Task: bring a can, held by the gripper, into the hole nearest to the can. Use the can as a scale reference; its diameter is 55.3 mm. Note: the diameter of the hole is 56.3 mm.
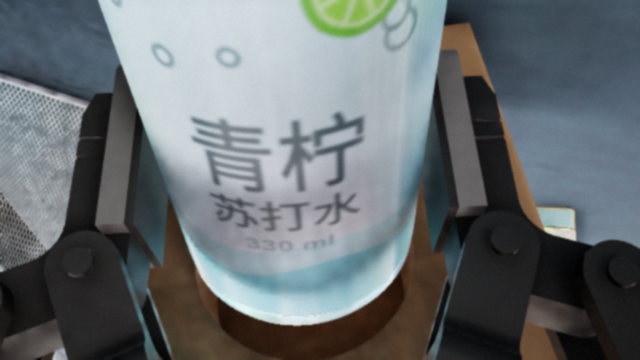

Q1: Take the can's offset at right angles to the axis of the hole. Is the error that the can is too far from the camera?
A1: Yes
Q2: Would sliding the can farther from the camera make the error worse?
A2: Yes
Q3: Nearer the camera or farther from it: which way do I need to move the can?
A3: Nearer the camera.
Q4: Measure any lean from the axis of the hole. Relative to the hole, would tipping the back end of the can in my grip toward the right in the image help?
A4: No
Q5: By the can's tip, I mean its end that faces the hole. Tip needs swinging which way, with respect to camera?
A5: Away from the camera.
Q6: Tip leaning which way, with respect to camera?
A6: Toward the camera.
